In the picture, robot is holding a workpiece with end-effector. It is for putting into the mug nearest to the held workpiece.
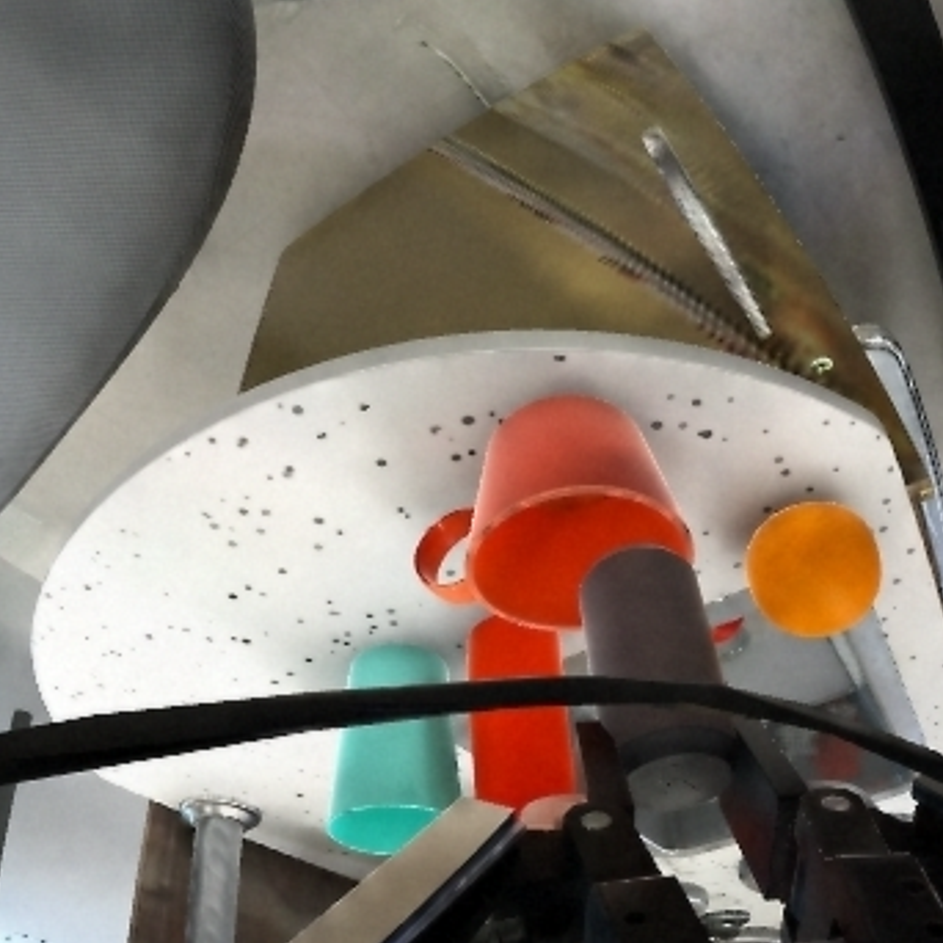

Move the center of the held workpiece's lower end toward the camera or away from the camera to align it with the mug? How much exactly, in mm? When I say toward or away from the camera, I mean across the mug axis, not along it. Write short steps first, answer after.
Leading end at (635, 579), mug at (580, 567)
Gap along the axis ≈ 14.4 mm
Pushed straight in, it lands at (627, 532)
Its miss has a component of 27.9 px toward the camera
Scale that way ≈ 2.59 px/mm
Offset = 27.9 / 2.59 = 10.8 mm
Answer: Away, 10.8 mm

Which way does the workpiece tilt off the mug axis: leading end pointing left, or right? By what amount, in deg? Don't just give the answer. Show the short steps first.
Leading end at (635, 579)
50 mm back along its center line: (672, 765)
If it were straight, that would be at (666, 777)
The difference has a component of 6.5 px right
At about 5.05 px/mm, that's 6.5 / 5.05 = 1.3 mm
Its rear end leans asin(1.3 / 50) = 1° that way, so its leading end points left
Answer: Left, 1°

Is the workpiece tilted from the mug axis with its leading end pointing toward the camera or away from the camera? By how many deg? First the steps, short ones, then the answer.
If it were straight, the workpiece would be seen about 53° from end-on
It's seen about 47° from end-on
Its rear end leans 53 - 47 = 6° toward the camera, so its leading end points away from the camera
Answer: Away, 6°

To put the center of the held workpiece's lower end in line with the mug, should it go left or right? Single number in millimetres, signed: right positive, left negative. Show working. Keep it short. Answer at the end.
Leading end at (635, 579), mug at (580, 567)
Gap along the axis ≈ 14.4 mm
Pushed straight in, it lands at (627, 532)
Its miss has a component of 52.0 px right
Scale that way ≈ 4.07 px/mm
Offset = 52.0 / 4.07 = 12.8 mm
Answer: -12.8
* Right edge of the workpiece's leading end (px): (688, 571)
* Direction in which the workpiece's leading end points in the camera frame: [-0.05, -0.79, 0.61]
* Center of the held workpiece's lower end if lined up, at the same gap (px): (586, 613)
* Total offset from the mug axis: 16.7 mm
